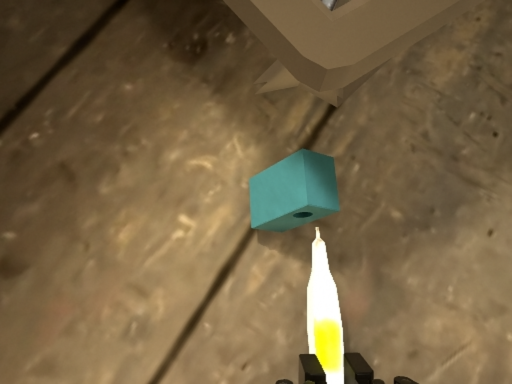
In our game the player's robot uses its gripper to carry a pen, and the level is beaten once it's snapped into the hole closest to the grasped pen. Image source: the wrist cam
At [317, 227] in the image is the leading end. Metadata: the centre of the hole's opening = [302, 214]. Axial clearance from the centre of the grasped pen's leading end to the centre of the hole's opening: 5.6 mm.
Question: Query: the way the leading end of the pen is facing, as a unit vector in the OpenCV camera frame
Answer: [-0.03, -0.94, 0.33]

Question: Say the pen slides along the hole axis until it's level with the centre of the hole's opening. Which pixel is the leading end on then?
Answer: [316, 216]

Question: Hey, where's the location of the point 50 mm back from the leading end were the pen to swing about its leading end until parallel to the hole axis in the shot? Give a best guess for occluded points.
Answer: [327, 335]

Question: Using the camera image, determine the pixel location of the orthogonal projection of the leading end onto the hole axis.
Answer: [303, 226]

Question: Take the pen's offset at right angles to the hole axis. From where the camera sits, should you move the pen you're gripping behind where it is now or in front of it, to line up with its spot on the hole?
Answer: In front

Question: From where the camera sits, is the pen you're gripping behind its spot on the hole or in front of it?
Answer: Behind

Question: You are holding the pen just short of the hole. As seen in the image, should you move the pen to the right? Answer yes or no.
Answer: No

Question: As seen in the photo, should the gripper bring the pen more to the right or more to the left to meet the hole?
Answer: It should bring it more to the left.

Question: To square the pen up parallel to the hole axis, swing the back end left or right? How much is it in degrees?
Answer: right, 1 degree

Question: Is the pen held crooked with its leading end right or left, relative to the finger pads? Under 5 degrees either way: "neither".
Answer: neither
